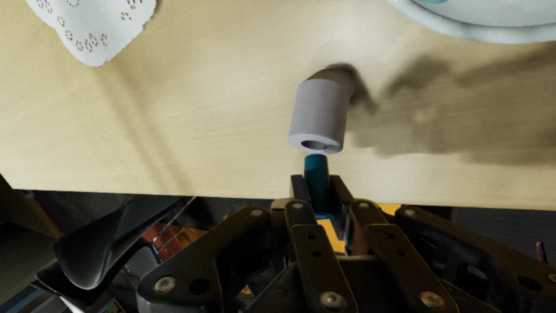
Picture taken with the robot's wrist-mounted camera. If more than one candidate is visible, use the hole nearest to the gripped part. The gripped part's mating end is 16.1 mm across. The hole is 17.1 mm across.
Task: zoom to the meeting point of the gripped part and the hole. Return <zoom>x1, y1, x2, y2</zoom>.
<zoom>250, 110, 390, 250</zoom>
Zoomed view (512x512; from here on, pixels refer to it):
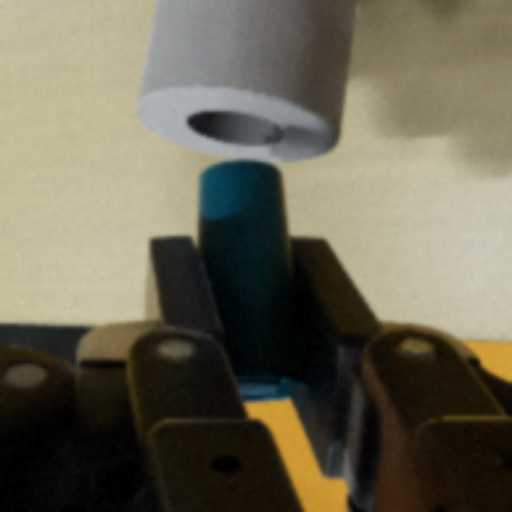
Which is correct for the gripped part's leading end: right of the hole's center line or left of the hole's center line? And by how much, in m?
0.002 m right
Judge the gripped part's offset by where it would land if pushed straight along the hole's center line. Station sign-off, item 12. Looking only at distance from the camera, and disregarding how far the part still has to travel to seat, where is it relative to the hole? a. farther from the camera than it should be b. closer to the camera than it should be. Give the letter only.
b
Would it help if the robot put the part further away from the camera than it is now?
Yes
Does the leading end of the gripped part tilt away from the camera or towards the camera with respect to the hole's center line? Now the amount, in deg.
8° away
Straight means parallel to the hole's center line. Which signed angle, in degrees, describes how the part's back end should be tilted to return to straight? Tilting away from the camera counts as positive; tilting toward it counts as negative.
+8°
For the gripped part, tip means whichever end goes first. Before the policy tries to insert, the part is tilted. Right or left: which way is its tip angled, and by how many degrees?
Left, 10 degrees
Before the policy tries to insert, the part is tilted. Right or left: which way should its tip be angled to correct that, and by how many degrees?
Right, 10 degrees
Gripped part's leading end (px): [240, 175]
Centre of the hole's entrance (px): [235, 128]
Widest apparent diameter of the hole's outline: 100 px
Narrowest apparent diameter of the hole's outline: 32 px
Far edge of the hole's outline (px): [233, 144]
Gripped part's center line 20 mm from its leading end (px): [245, 292]
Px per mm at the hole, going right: 5.9
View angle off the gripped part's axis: 67°
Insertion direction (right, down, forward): [0.19, -0.95, 0.26]
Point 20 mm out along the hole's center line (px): [217, 242]
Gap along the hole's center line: 0.009 m
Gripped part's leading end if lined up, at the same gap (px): [227, 180]
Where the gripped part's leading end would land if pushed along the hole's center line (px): [248, 123]
